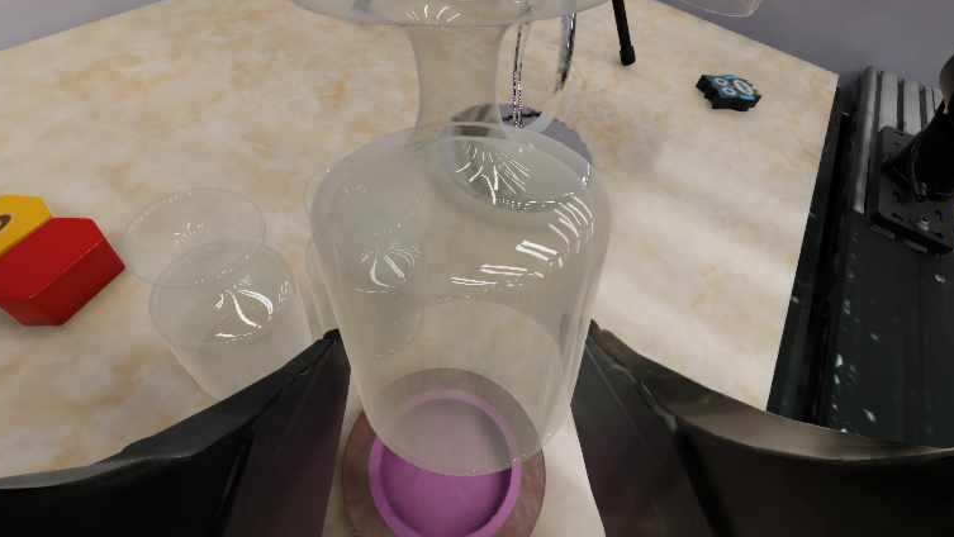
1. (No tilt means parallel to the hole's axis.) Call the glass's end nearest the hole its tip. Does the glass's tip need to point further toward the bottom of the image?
No
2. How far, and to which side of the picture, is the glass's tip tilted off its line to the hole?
9° to the right
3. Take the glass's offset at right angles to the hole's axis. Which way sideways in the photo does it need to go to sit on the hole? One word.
right
